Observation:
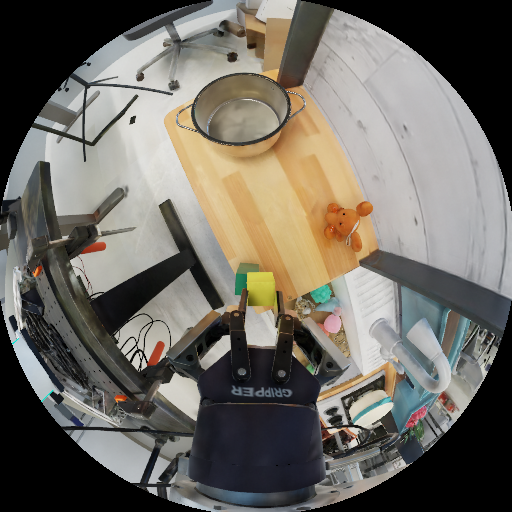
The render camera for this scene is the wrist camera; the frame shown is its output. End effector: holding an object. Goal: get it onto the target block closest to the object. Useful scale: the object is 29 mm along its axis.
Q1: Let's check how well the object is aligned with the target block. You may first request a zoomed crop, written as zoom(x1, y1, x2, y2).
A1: zoom(200, 230, 300, 330)
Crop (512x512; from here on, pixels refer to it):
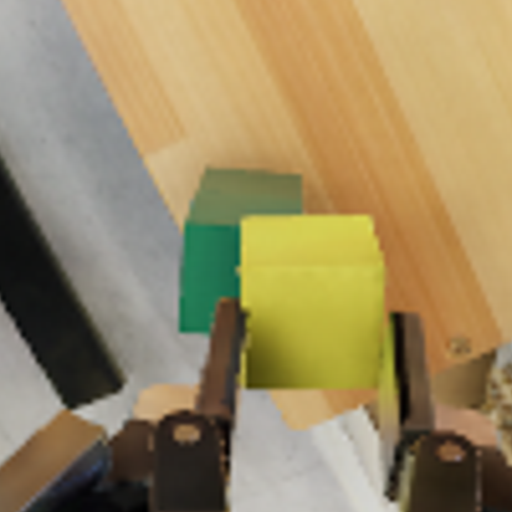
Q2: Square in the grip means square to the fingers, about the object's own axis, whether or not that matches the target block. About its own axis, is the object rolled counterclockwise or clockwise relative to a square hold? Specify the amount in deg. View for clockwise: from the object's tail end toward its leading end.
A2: 6° counterclockwise
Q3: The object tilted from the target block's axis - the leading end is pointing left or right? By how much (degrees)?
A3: 2° left
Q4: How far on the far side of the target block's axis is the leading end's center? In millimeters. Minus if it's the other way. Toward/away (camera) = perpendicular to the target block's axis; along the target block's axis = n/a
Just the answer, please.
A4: -5.6
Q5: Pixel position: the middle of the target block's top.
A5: [240, 284]
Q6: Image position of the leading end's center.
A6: [306, 272]
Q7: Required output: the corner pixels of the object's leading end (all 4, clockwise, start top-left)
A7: [242, 216], [369, 214], [366, 325], [245, 327]
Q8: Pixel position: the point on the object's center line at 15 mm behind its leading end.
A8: [309, 301]
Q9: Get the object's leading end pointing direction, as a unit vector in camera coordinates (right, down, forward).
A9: [-0.03, -0.27, 0.96]
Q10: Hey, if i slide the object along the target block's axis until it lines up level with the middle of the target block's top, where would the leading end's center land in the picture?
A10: [306, 266]
